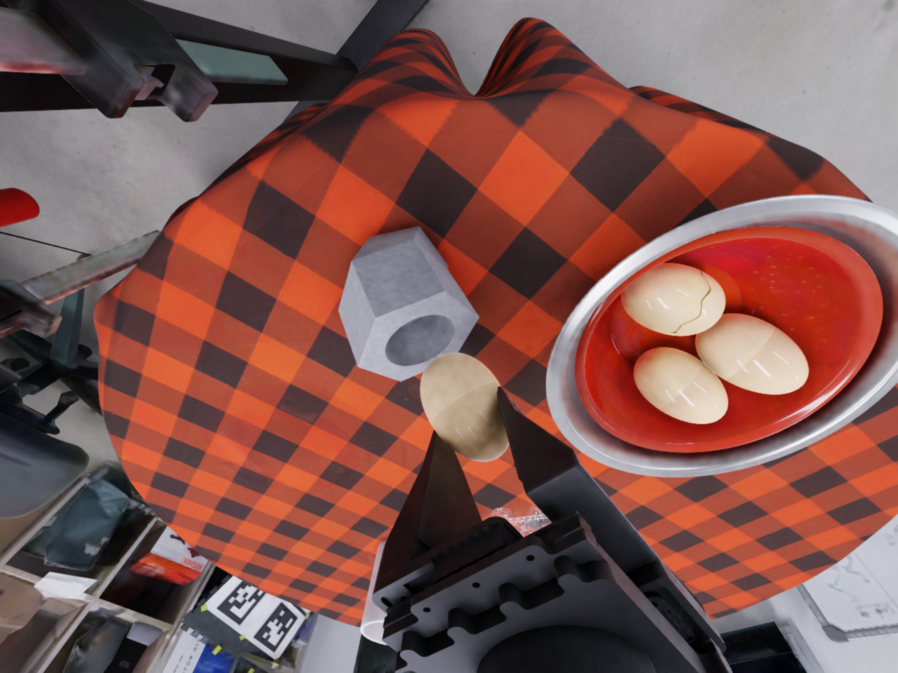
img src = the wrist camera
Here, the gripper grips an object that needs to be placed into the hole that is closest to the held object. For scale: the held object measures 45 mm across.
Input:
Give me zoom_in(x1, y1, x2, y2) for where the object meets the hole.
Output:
zoom_in(340, 270, 550, 480)
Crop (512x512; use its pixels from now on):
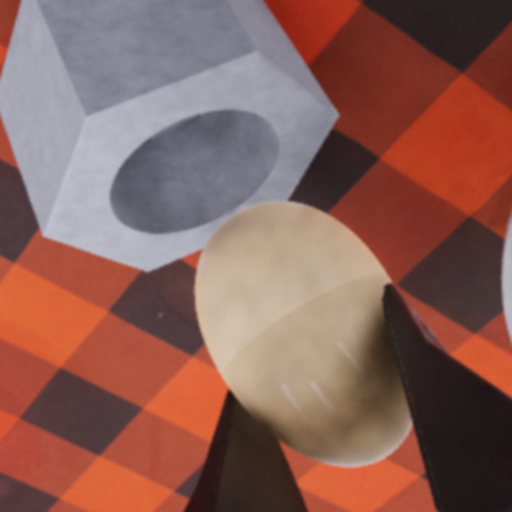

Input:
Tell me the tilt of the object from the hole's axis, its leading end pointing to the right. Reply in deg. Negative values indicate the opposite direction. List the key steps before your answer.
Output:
Leading end at x=236, y=216
50 mm back along its center line: x=348, y=395
If it were straight, that would be at x=329, y=394
The difference has a component of 18.0 px to the right
At about 4.57 px/mm, that's 18.0 / 4.57 = 3.9 mm
Its tail end leans asin(3.9 / 50) = 4° that way, so its leading end points to the left
Answer: -4

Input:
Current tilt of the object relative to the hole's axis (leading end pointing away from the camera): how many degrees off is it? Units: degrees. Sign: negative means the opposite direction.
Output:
-14

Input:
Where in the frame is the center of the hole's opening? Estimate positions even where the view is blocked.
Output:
x=197, y=175

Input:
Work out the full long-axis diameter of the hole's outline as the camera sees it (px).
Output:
182 px

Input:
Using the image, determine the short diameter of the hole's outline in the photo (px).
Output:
104 px

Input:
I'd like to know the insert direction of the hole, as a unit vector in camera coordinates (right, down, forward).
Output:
[-0.41, -0.72, 0.56]

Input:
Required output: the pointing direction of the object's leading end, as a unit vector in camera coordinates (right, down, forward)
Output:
[-0.51, -0.79, 0.34]

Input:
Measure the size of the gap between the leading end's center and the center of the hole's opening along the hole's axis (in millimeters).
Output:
16.2 mm

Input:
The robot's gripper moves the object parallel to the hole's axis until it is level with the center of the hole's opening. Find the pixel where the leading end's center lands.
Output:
x=211, y=168
